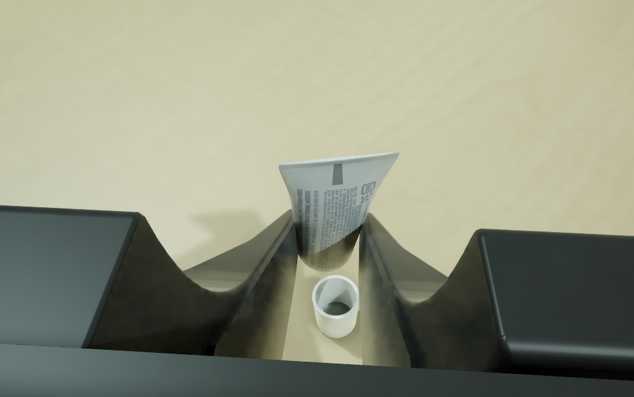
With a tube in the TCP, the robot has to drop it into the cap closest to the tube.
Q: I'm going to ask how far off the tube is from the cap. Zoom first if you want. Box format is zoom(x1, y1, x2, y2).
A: zoom(260, 190, 430, 360)
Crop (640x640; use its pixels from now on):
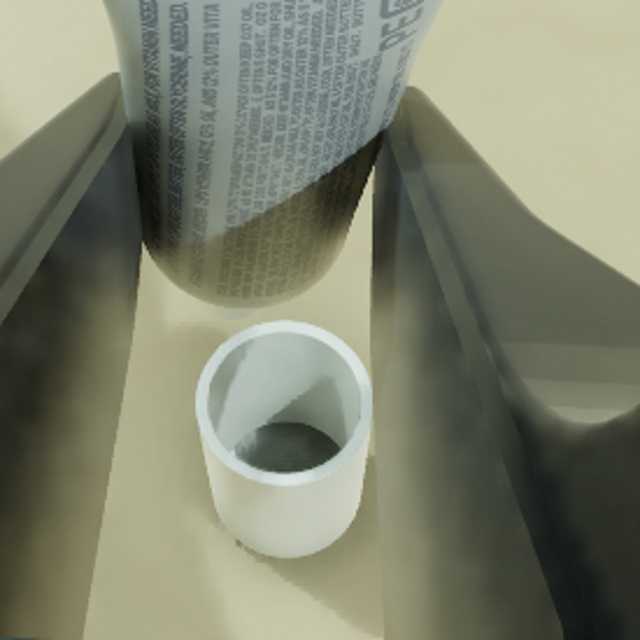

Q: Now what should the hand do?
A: Tilt the tube's top 4° left and 8° away from the camera, pivoting on its bottom. Move the tube 4.0 mm right and 3.8 mm toward the camera. Then guide it straight in.

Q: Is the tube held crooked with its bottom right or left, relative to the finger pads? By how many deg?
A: Left, 3°

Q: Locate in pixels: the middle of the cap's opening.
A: [284, 401]

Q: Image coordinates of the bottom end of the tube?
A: [233, 281]

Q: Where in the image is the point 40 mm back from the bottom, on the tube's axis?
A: [266, 69]

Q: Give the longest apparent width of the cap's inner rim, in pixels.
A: 152 px

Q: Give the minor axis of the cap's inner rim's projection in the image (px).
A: 139 px

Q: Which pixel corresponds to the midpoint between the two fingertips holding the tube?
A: [251, 122]

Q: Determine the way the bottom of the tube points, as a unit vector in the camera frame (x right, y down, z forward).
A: [-0.05, 0.44, 0.90]

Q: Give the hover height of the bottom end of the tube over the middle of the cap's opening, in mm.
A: 14.7 mm

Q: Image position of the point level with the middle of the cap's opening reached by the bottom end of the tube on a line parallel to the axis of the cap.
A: [236, 361]
